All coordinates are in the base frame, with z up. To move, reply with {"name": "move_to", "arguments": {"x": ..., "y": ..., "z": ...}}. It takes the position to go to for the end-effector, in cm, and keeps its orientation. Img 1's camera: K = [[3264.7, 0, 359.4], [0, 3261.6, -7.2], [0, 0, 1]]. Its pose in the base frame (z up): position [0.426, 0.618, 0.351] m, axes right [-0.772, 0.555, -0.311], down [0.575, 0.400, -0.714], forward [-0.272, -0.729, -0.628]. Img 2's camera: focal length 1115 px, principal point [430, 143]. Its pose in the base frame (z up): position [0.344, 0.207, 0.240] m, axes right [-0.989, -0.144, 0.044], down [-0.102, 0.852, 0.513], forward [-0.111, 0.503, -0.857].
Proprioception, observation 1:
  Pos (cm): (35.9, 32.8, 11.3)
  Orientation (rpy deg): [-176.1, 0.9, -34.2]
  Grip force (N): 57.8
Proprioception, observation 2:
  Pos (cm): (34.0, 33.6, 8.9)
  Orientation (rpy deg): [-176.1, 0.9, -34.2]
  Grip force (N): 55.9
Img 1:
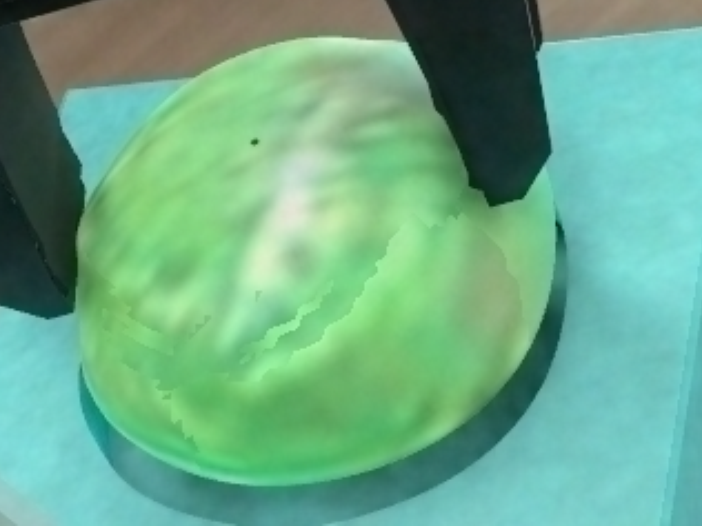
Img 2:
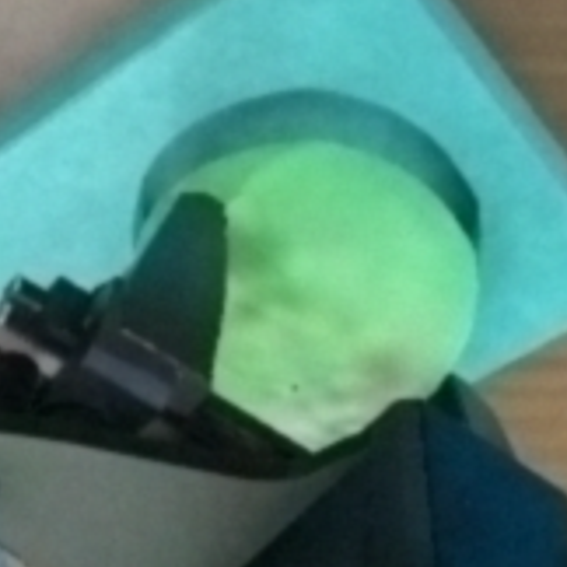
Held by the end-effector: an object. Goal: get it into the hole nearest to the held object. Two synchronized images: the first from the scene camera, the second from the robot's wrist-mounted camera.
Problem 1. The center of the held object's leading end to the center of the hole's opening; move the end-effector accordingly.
{"name": "move_to", "arguments": {"x": 34.0, "y": 33.2, "z": 8.2}}
